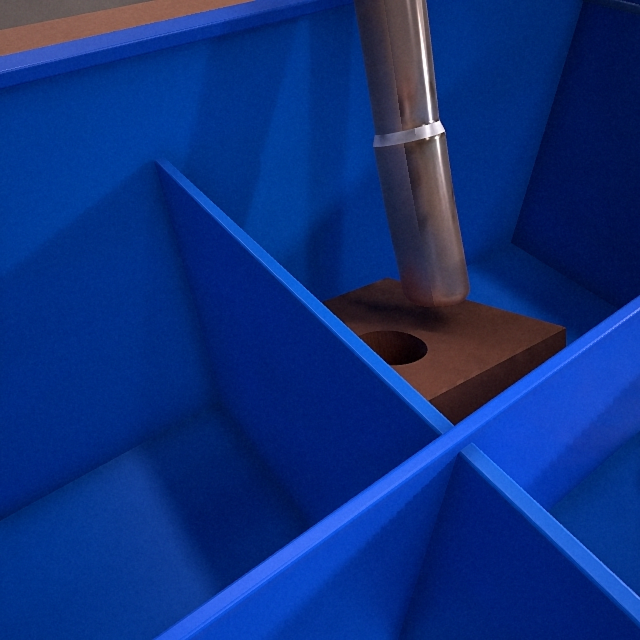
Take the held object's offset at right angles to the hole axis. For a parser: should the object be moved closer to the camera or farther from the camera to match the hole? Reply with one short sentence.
It should be moved closer to the camera.
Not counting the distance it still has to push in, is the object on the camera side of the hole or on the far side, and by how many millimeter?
On the far side, 14.3 mm.
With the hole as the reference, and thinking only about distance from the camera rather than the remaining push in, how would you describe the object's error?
Further from the camera than the target
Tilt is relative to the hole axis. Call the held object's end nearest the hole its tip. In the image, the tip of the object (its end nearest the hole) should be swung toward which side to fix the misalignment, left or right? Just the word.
left
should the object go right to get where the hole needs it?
no
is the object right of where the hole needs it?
yes
